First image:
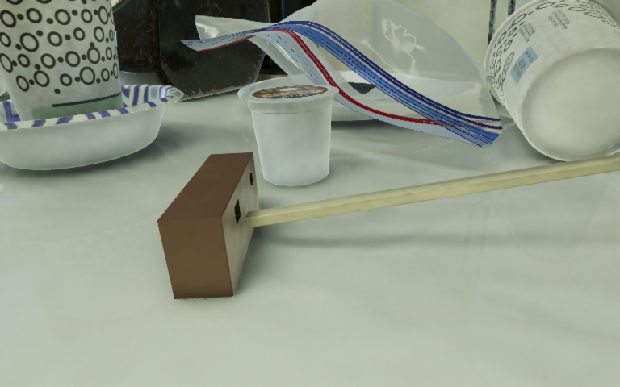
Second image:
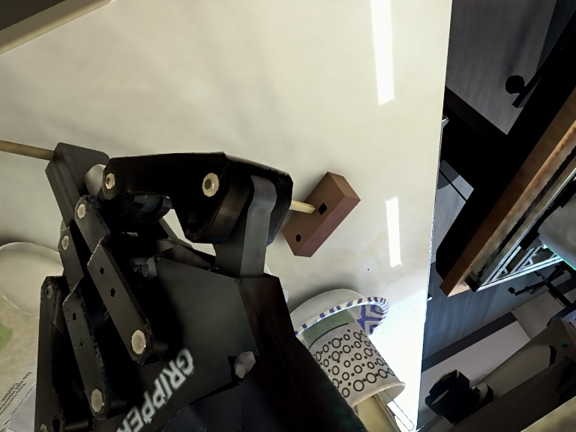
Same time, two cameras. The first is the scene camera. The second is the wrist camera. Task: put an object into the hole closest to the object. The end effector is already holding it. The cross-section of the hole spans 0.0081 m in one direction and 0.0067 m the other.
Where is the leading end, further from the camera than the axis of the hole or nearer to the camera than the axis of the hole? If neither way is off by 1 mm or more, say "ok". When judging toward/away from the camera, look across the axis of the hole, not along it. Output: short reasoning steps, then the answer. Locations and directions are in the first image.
The first image: leading end at (248, 219), hole at (237, 211)
The second image: leading end at (311, 209), hole at (322, 208)
Let g be the gap along the axis, d the offset away from the first image's camera, and s the offset downward in the first image
s ≈ 3.0 mm
In the first image it looks 3.7 mm out along the axis: 0.98 g + 0.21 d = 3.7
In the second image it looks 2.0 mm across the axis (down is positive): 0.5 d - 0.87 s = 2.0
Solving: g = 1.8 mm, d = 9.2 mm
So: Further
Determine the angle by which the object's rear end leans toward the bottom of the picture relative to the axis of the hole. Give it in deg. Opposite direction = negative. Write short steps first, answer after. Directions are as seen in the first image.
Leading end at (248, 219)
50 mm back along its center line: (383, 198)
If it were straight, that would be at (383, 213)
The difference has a component of 14.9 px toward the top of the picture
At about 2.81 px/mm, that's 14.9 / 2.81 = 5.3 mm
Its rear end leans asin(5.3 / 50) = 6° that way, so its leading end points toward the bottom of the picture
So: -6
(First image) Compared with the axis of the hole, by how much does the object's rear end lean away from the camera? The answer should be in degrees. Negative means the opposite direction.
-10
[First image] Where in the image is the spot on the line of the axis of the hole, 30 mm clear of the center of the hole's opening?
(323, 207)
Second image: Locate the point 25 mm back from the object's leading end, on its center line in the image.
(292, 205)
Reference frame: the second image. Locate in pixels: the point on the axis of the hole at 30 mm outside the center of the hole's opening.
(293, 202)
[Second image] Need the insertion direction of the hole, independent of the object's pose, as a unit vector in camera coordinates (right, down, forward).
[0.74, 0.14, 0.66]
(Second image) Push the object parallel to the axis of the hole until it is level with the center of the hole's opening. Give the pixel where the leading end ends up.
(313, 209)
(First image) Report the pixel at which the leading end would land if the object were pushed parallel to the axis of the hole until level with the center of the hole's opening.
(243, 220)
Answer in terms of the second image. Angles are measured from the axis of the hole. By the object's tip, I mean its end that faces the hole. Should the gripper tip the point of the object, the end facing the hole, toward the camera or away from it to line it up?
Toward the camera
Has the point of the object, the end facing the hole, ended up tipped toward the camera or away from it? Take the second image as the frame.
Away from it
